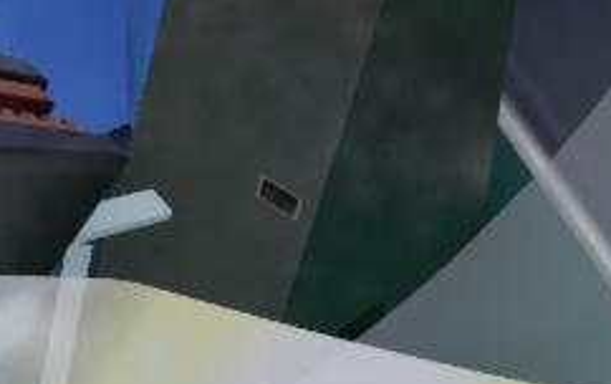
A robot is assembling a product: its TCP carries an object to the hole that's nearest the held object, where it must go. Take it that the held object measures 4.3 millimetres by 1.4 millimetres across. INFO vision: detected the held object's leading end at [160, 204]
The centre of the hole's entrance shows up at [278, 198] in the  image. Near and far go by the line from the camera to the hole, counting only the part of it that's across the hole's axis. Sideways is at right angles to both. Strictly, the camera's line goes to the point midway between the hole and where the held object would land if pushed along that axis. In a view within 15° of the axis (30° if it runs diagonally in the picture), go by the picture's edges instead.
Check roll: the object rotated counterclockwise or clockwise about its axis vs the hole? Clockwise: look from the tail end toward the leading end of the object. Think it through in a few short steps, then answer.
Across its leading end, its midline runs from [149, 192] to [170, 216]
Matched to the hole, that would run from [148, 195] to [171, 212]
So it's rolled about 15° clockwise
=> clockwise
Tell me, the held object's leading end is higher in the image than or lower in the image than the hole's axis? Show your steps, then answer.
Leading end at [160, 204], hole at [278, 198]
Gap along the axis ≈ 20.9 mm
Pushed straight in, it lands at [250, 151]
Its miss has a component of 54.3 px up in the image
Scale that way ≈ 7.23 px/mm
Offset = 54.3 / 7.23 = 7.5 mm
=> higher
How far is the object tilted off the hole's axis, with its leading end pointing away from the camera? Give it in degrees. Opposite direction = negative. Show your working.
Leading end at [160, 204]
10 mm back along its center line: [111, 216]
If it were straight, that would be at [112, 231]
The difference has a component of 5.3 px toward the camera
At about 5.52 px/mm, that's 5.3 / 5.52 = 1.0 mm
Its tail end leans asin(1.0 / 10) = 6° that way, so its leading end points away from the camera
=> 6
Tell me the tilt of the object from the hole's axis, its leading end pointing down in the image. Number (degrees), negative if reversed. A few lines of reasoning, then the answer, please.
Leading end at [160, 204]
10 mm back along its center line: [111, 216]
If it were straight, that would be at [112, 231]
The difference has a component of 13.7 px up in the image
At about 7.9 px/mm, that's 13.7 / 7.9 = 1.7 mm
Its tail end leans asin(1.7 / 10) = 10° that way, so its leading end points down in the image
=> 10
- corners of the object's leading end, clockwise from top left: [152, 188], [172, 212], [167, 219], [147, 196]
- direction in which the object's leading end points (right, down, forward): [0.61, -0.21, 0.77]
